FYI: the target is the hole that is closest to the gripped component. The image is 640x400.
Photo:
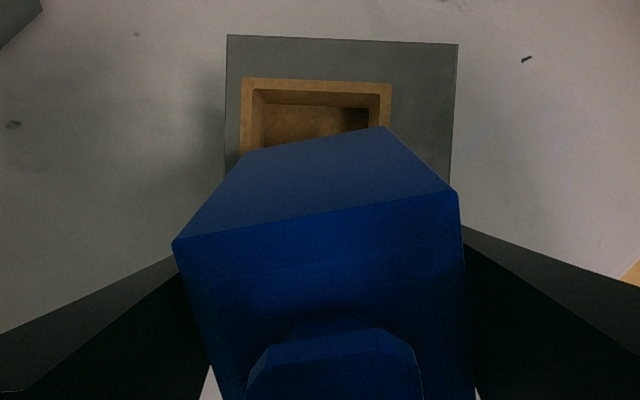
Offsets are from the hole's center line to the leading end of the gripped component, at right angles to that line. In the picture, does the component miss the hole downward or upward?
It misses downward in the picture.

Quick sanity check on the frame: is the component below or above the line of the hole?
Below

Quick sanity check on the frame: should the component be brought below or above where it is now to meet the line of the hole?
Above

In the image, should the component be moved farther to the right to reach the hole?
No

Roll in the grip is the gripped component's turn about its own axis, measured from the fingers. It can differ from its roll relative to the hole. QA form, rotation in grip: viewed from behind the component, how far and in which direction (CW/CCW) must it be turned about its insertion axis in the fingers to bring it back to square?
6.9° CW

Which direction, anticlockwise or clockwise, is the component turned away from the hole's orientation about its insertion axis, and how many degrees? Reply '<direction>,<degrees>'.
anticlockwise,13.2

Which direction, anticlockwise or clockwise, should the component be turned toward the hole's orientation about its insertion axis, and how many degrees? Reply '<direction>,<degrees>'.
clockwise,13.2

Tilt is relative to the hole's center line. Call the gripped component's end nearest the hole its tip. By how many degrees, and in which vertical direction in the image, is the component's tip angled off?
14.4° up

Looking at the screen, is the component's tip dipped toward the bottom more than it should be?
No

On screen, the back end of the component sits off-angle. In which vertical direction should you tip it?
Up
